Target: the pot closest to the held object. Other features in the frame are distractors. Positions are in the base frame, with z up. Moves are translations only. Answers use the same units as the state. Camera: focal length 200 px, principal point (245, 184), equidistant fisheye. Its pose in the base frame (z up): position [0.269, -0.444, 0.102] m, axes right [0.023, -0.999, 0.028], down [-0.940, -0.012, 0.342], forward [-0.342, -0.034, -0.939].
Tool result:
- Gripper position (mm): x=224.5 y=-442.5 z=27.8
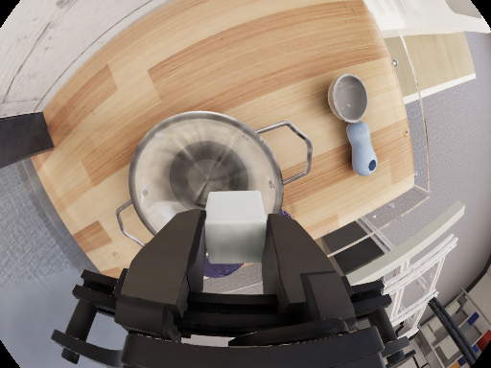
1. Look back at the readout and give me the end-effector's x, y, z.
x=224.5 y=-442.5 z=27.8

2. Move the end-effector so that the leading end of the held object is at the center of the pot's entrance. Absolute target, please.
x=224.3 y=-421.6 z=7.9

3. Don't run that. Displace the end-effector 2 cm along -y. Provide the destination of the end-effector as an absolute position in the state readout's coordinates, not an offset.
x=224.5 y=-462.5 z=27.8
